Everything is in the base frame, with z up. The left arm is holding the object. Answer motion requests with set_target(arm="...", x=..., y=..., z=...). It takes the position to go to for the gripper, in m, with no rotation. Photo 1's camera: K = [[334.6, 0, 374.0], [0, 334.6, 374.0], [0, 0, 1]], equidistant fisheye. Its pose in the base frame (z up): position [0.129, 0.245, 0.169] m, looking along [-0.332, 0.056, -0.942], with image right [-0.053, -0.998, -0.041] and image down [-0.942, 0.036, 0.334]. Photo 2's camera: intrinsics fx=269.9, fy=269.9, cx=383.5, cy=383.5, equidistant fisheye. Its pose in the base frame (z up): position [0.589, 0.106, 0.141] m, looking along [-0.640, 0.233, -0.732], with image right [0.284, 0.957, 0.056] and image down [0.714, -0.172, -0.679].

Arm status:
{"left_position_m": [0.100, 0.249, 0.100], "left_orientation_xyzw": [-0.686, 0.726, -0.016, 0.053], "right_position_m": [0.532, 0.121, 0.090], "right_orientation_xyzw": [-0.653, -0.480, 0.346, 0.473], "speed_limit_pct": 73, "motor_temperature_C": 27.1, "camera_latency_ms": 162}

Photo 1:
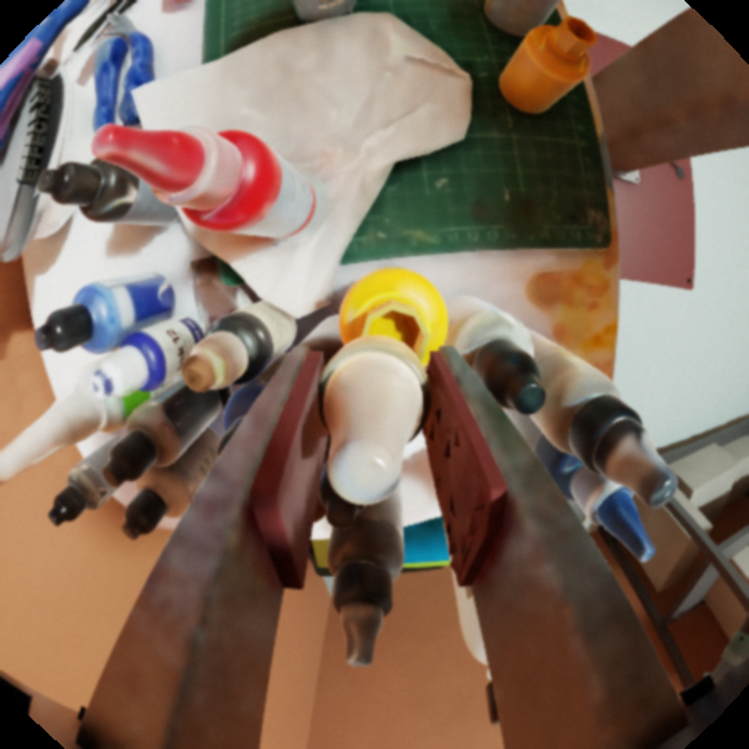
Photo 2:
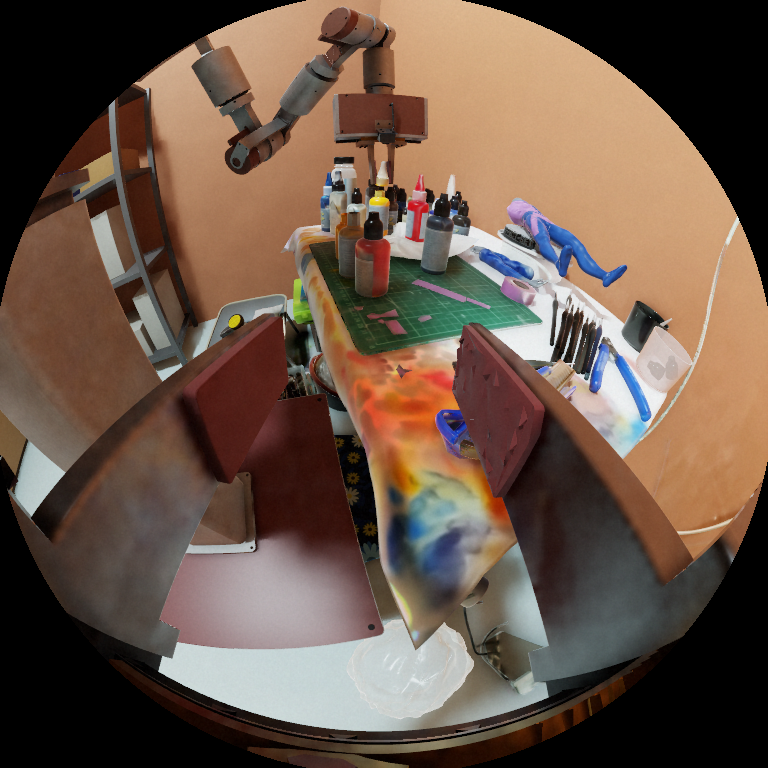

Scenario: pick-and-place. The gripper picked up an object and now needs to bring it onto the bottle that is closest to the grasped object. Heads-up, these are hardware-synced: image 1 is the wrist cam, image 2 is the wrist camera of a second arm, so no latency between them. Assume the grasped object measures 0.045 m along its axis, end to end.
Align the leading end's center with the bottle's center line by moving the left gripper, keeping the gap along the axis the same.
set_target(arm="left", x=0.108, y=0.244, z=0.100)
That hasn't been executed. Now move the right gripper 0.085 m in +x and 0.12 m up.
set_target(arm="right", x=0.617, y=0.121, z=0.210)
